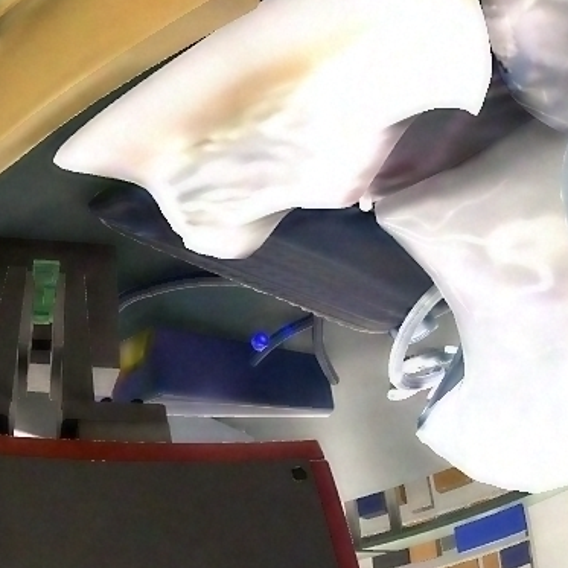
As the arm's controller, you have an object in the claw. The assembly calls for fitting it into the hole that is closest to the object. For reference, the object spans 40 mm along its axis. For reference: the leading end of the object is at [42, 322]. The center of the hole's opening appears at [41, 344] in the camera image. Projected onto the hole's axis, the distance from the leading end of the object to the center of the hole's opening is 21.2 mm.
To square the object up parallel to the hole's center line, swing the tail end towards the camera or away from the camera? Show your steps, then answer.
If it were straight, the object would be seen about 32° from end-on
It's seen about 29° from end-on
Its tail end leans 32 - 29 = 3° towards the camera, so its leading end points away from the camera
So: away
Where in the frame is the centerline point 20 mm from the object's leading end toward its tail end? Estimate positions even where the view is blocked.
[44, 295]
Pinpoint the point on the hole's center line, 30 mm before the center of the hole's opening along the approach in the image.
[44, 306]
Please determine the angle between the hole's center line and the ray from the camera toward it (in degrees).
29
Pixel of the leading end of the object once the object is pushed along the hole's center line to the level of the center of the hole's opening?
[41, 348]
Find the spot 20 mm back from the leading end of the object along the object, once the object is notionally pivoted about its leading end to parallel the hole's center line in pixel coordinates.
[45, 293]
